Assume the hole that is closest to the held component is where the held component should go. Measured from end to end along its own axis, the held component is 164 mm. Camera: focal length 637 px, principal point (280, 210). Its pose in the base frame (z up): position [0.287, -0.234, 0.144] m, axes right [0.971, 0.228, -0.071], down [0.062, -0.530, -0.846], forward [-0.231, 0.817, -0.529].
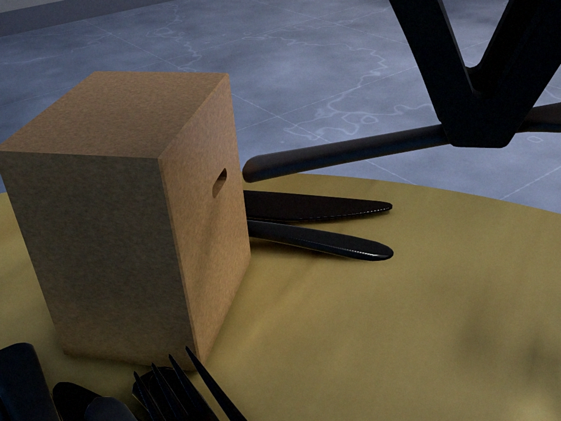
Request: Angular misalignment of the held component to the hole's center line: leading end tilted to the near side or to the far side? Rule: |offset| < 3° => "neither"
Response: far side
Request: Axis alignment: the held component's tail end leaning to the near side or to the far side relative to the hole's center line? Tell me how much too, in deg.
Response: 6.9° to the near side
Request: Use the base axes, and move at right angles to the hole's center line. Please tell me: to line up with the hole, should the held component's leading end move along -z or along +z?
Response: -z
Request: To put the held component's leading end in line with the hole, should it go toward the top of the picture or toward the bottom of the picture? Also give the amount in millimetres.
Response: 4 mm down
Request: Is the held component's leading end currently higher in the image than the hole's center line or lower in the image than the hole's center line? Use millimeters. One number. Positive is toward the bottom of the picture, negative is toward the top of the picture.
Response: -4
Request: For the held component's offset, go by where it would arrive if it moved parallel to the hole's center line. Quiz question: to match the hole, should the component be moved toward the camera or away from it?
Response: Away from it
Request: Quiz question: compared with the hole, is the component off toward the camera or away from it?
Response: Toward it
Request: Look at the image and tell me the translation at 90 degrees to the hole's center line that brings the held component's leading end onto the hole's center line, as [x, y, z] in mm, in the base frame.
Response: [0.0, 0.8, -5.5]
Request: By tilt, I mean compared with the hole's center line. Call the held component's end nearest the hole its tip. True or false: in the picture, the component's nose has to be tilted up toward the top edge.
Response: True
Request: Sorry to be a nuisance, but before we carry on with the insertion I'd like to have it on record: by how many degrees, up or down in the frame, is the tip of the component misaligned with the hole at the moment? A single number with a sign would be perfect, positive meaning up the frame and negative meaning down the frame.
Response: -12.0°
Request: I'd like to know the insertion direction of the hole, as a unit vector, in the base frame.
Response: [-1.00, 0.00, 0.00]
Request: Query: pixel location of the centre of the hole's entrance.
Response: (219, 182)
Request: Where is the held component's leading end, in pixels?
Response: (246, 170)
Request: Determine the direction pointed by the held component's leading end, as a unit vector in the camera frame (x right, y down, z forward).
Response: [-0.93, 0.14, 0.35]
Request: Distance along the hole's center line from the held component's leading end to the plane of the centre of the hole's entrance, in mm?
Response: 10 mm
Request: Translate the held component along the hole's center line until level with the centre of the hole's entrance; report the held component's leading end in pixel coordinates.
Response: (216, 168)
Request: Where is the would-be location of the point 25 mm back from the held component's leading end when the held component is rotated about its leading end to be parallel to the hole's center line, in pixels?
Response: (326, 174)
